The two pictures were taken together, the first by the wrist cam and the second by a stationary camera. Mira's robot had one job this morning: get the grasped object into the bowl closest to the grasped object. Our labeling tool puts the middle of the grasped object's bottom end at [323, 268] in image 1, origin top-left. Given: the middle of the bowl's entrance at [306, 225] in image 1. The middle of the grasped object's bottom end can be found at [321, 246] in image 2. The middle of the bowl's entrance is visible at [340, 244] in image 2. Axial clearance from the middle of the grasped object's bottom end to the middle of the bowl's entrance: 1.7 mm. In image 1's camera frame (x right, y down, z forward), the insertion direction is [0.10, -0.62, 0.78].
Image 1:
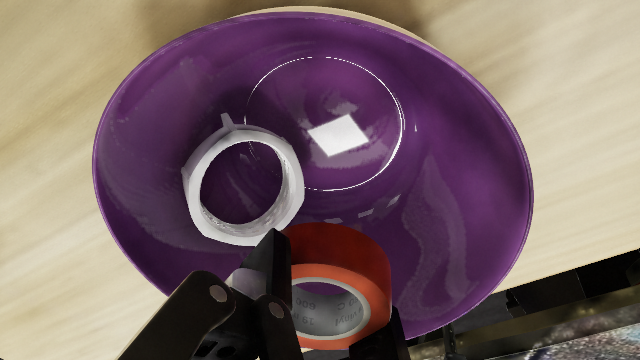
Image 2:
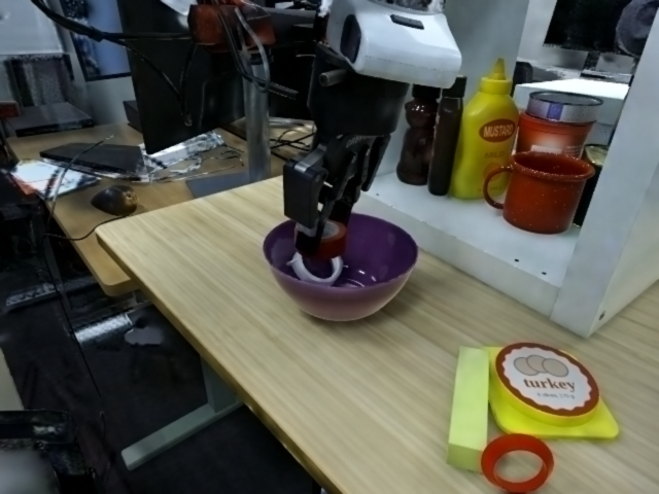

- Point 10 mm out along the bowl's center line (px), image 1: [302, 245]
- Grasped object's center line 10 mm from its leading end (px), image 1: [321, 289]
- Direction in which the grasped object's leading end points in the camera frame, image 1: [0.09, -0.63, 0.77]
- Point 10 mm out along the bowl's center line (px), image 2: [340, 235]
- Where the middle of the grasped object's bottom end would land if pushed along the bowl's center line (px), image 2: [321, 248]
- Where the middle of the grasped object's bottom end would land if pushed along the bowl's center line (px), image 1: [323, 265]
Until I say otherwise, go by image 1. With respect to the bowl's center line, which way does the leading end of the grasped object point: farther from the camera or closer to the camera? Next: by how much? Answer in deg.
1 deg closer
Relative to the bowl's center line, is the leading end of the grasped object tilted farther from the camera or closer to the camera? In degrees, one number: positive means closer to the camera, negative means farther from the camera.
1
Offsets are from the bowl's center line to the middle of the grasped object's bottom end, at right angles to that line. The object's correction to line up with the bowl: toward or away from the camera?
Toward
